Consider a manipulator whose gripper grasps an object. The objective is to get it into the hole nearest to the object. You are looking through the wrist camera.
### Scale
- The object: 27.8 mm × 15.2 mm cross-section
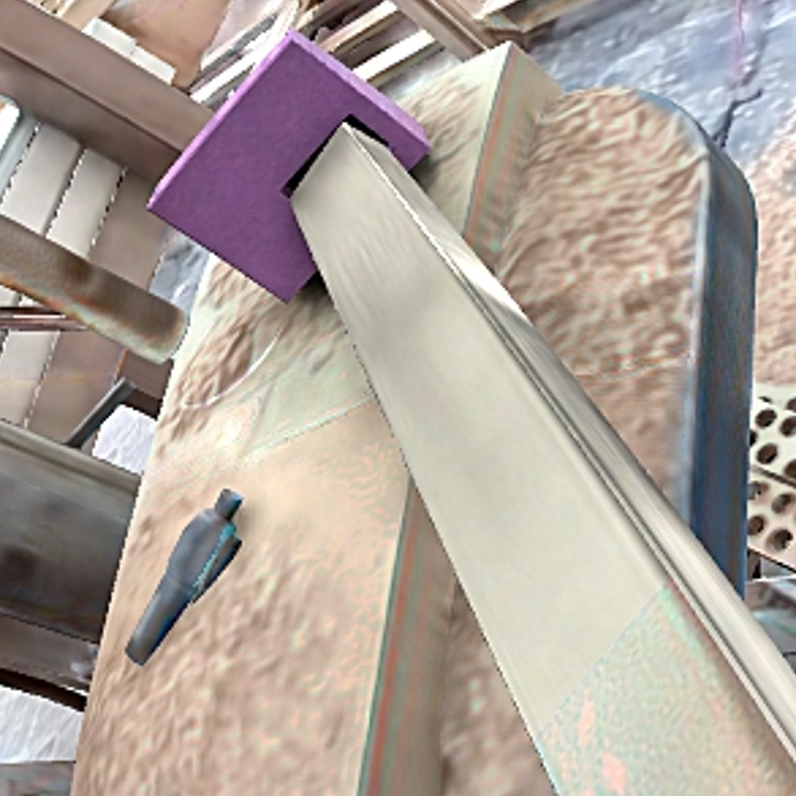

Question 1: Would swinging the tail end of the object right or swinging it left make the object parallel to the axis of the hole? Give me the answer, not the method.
Left
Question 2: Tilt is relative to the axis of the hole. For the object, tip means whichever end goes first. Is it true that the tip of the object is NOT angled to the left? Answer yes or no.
no
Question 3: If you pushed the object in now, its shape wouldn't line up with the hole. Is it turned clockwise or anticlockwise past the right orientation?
It's turned anticlockwise past it.
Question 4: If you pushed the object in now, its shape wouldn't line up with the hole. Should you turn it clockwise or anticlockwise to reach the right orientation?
Turn it clockwise.
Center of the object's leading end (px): x=336, y=173
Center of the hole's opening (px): x=337, y=169
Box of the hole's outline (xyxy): [279, 113, 396, 225]
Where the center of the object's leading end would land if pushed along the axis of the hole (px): x=336, y=170
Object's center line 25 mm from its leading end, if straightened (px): x=339, y=195
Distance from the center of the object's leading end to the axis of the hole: 0.4 mm
